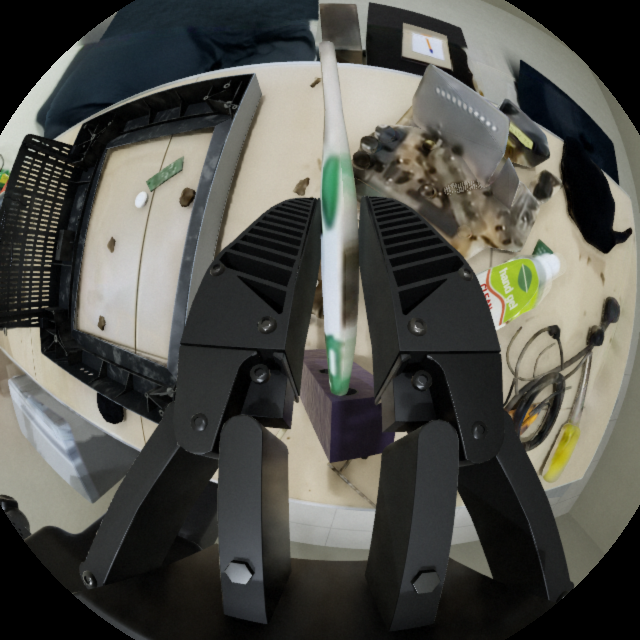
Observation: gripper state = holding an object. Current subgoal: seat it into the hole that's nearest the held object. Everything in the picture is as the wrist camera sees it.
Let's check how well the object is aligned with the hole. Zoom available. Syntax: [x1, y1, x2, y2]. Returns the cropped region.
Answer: [290, 300, 410, 420]
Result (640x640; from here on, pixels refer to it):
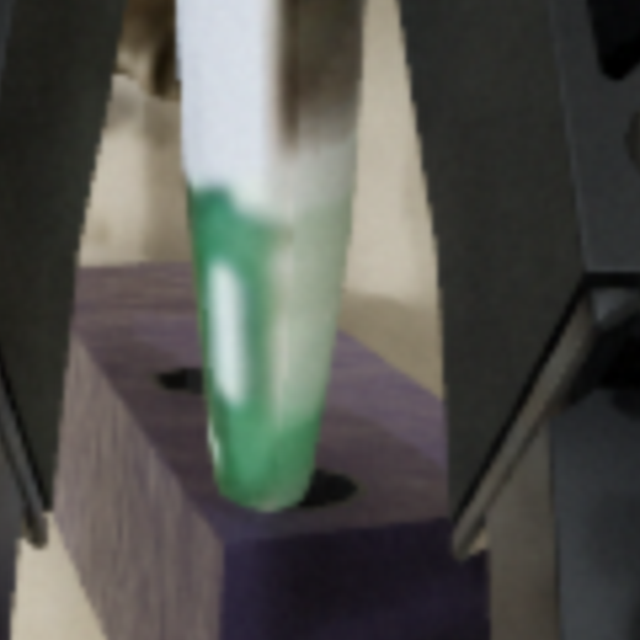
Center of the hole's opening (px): [295, 487]
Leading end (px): [262, 485]
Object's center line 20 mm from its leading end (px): [265, 324]
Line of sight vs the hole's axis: 68°
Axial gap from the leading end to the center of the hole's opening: 2.5 mm
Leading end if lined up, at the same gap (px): [296, 464]
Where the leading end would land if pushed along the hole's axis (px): [261, 509]
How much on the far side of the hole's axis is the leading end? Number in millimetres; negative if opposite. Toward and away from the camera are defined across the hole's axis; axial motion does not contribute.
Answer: -6.1
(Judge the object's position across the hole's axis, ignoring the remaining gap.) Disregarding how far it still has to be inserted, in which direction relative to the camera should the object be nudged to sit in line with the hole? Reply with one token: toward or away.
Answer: away
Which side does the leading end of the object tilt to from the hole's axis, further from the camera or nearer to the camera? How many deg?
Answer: 23° further
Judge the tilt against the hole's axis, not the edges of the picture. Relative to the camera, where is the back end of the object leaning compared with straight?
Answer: Toward the camera
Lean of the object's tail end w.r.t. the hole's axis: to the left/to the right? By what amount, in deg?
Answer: 0°
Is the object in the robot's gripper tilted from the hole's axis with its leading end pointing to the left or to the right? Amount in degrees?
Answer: 0°
